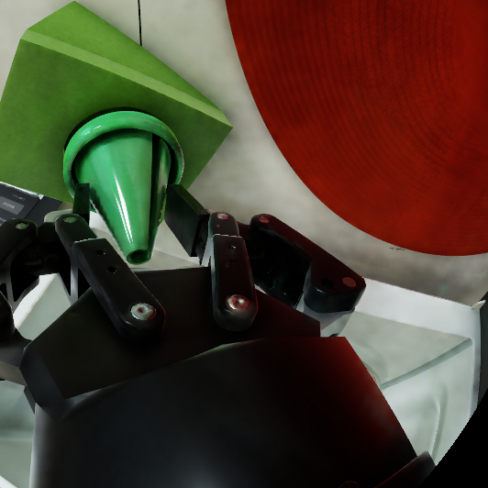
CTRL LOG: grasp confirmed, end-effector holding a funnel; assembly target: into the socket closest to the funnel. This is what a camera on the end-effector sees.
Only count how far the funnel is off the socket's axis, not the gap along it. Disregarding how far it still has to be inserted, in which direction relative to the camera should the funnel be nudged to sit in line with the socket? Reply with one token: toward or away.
away
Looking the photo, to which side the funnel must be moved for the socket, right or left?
Left
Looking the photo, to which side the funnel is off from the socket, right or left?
Right
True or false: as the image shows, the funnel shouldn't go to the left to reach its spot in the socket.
False
